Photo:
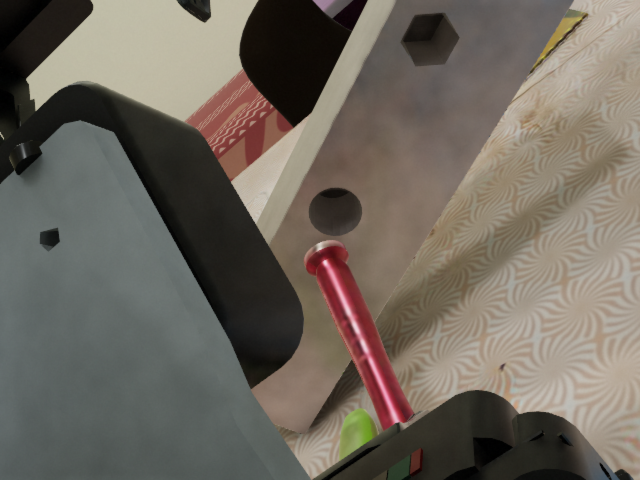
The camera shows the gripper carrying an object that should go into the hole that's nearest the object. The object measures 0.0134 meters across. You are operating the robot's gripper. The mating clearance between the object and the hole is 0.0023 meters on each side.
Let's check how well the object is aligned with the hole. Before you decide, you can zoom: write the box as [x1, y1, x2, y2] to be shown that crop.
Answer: [180, 100, 460, 380]
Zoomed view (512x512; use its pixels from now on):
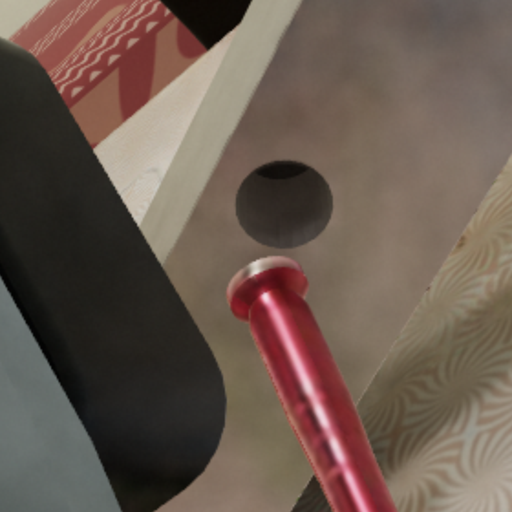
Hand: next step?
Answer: Tilt the object's back end 16.2° left and 20.1° towards the camera, pivoting on its leading end. Move the object 4.4 mm right. Then push it straight in.
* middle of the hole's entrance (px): [284, 205]
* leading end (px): [263, 281]
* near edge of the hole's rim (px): [281, 160]
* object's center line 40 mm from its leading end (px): [348, 473]
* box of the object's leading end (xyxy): [224, 251, 301, 309]
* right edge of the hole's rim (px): [333, 202]
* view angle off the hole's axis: 25.9°
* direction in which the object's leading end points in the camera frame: [-0.31, -0.70, 0.65]
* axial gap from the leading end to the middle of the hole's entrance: 29.9 mm
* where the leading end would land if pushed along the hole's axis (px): [260, 202]
